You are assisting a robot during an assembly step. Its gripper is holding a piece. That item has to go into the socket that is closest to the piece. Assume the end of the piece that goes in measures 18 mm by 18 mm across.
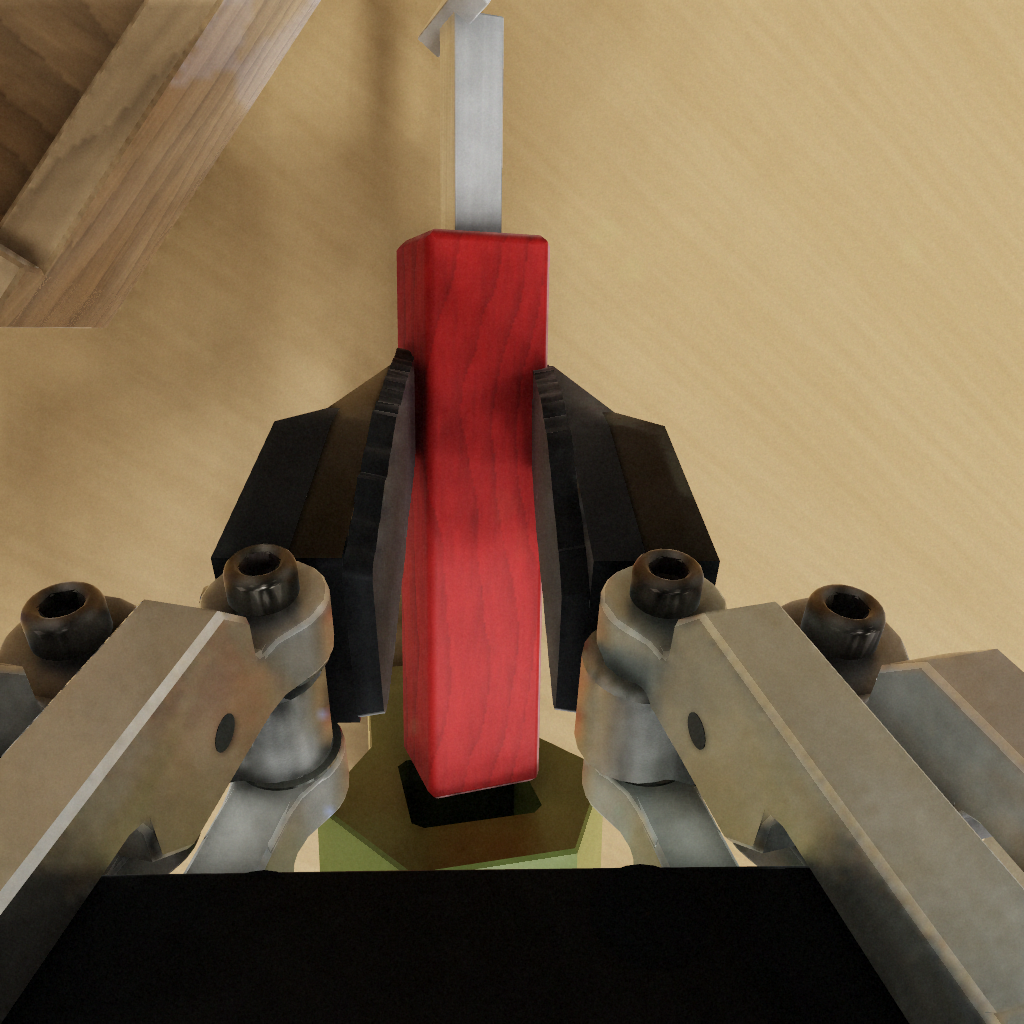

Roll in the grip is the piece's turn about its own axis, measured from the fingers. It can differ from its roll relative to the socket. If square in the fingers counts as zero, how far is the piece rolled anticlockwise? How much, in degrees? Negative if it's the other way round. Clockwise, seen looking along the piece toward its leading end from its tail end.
18.9

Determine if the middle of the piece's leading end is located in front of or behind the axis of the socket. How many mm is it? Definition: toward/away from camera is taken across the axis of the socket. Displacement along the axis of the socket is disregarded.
2.0 mm behind

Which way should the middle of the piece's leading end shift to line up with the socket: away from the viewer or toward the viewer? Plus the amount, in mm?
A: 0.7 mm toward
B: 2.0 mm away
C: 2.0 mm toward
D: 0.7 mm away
C

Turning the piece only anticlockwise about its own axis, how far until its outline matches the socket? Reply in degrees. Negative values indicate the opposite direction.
-6.6
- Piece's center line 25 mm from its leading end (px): (469, 619)

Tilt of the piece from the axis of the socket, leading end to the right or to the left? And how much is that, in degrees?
0.3 degrees left

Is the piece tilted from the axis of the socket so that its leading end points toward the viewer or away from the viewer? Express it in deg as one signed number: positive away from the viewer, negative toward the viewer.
-0.4
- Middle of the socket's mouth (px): (466, 785)
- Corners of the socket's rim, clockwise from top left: (396, 761), (511, 747), (545, 811), (413, 829)
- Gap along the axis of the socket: 2.2 mm
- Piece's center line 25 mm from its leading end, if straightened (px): (469, 620)
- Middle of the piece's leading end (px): (469, 766)
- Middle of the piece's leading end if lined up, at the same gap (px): (466, 772)
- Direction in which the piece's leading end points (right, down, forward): [-0.01, 0.98, 0.21]
